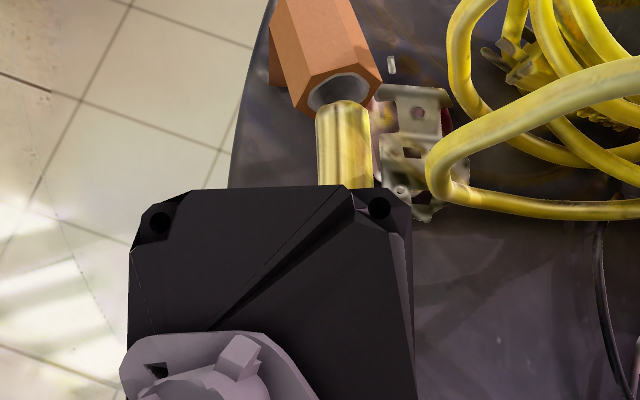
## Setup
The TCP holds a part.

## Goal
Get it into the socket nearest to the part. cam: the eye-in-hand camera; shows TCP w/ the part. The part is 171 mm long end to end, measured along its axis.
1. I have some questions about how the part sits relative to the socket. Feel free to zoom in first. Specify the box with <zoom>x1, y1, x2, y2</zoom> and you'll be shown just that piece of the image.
<zoom>230, 50, 400, 220</zoom>
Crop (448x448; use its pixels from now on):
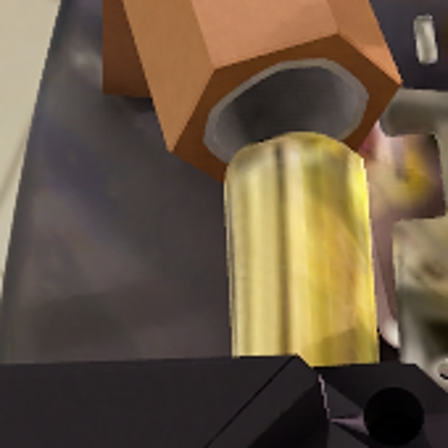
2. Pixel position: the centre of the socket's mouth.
(286, 119)
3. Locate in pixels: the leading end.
(292, 140)
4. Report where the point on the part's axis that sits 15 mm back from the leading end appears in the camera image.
(299, 251)
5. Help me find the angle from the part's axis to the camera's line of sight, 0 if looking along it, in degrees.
69.9
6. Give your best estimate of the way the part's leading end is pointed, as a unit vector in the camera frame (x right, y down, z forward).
[-0.05, -0.98, 0.18]
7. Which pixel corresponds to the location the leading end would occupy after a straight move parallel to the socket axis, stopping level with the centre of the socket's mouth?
(284, 117)
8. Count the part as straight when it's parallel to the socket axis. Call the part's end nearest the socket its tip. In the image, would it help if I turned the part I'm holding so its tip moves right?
No
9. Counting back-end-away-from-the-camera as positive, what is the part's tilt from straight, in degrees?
15.6 degrees
